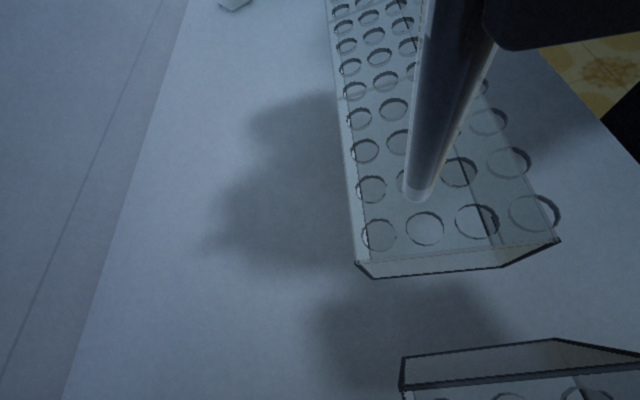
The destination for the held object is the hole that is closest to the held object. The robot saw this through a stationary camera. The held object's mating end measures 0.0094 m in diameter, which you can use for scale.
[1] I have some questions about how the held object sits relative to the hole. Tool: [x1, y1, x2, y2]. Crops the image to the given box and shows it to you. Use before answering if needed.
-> [350, 100, 490, 240]
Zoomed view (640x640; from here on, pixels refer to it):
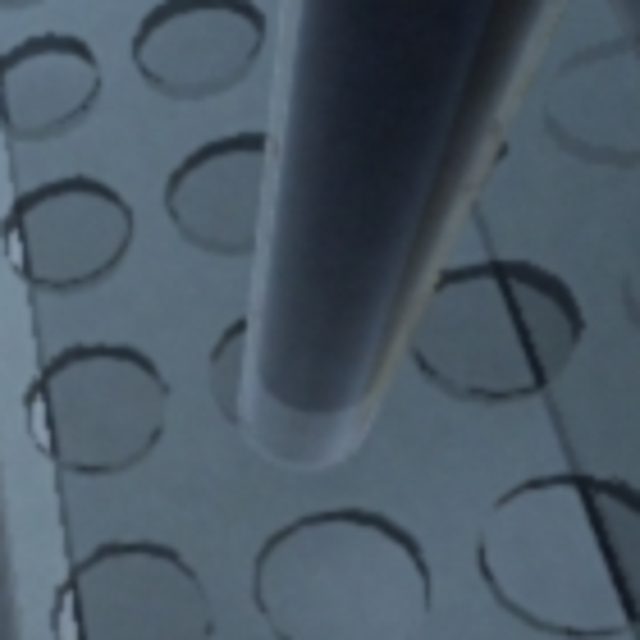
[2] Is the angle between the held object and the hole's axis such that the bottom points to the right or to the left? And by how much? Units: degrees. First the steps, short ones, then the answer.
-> Bottom at (303, 412)
30 mm back along its center line: (354, 226)
If it were straight, that would be at (324, 175)
The difference has a component of 33.0 px to the right
At about 20.44 px/mm, that's 33.0 / 20.44 = 1.6 mm
Its rear end leans asin(1.6 / 30) = 3° that way, so its bottom points to the left
Answer: Left, 3 degrees
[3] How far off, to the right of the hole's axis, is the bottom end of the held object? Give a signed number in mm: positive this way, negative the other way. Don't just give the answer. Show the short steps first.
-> Bottom at (303, 412), hole at (285, 367)
Gap along the axis ≈ 1.9 mm
Pushed straight in, it lands at (302, 422)
Its miss has a component of 20.8 px to the right
Scale that way ≈ 13.3 px/mm
Offset = 20.8 / 13.3 = 1.6 mm
Answer: 1.6
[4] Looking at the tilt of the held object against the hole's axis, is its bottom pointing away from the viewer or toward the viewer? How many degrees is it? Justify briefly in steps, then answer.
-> If it were straight, the held object would be seen about 25° from end-on
It's seen about 20° from end-on
Its rear end leans 25 - 20 = 5° toward the viewer, so its bottom points away from the viewer
Answer: Away, 5 degrees
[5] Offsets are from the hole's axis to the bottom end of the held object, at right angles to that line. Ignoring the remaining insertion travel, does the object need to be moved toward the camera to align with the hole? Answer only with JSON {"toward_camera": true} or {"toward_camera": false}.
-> {"toward_camera": false}
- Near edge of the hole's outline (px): (280, 433)
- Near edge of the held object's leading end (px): (298, 471)
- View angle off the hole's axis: 28 degrees
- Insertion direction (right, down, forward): [0.32, 0.39, 0.86]
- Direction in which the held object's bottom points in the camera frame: [0.29, 0.29, 0.91]
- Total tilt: 7 degrees
